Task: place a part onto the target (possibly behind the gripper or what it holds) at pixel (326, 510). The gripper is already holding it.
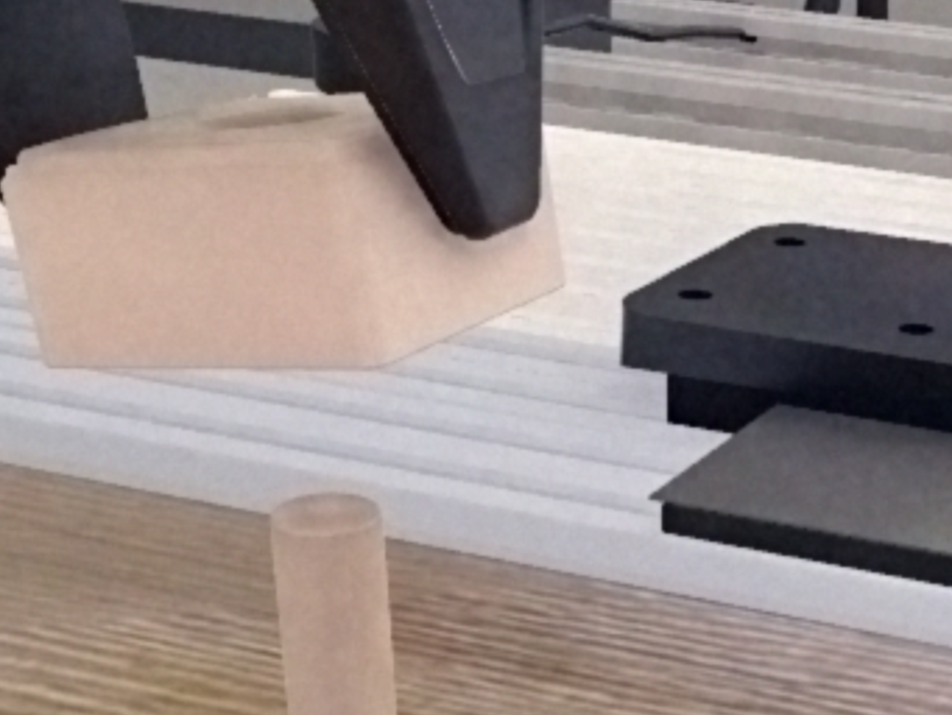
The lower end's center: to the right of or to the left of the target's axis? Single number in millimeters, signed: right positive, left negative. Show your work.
Lower end at [318, 324], target at [326, 510]
Gap along the axis ≈ 14.7 mm
Pushed straight on, it lands at [332, 501]
Its miss has a component of 7.1 px right
Scale that way ≈ 12.97 px/mm
Offset = 7.1 / 12.97 = 0.5 mm
=> 0.5
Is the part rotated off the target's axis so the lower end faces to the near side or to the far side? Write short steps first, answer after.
If it were straight, the part would be seen about 73° from end-on
It's seen about 79° from end-on
Its rear end leans 79 - 73 = 6° to the far side, so its lower end points to the near side
=> Near side
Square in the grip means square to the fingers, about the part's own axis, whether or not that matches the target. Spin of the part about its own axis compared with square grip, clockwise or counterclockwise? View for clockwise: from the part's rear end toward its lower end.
Clockwise
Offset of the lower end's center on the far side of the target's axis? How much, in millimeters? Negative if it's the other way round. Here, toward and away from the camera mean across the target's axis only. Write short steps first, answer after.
Lower end at [318, 324], target at [326, 510]
Gap along the axis ≈ 14.7 mm
Pushed straight on, it lands at [332, 501]
Its miss has a component of 9.1 px to the far side
Scale that way ≈ 4.57 px/mm
Offset = 9.1 / 4.57 = 2.0 mm
=> 2.0
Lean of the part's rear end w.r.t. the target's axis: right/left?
Left
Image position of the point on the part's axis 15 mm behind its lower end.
[280, 127]
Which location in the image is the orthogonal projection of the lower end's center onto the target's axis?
[311, 332]
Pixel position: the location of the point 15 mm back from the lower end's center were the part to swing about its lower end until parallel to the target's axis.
[303, 129]
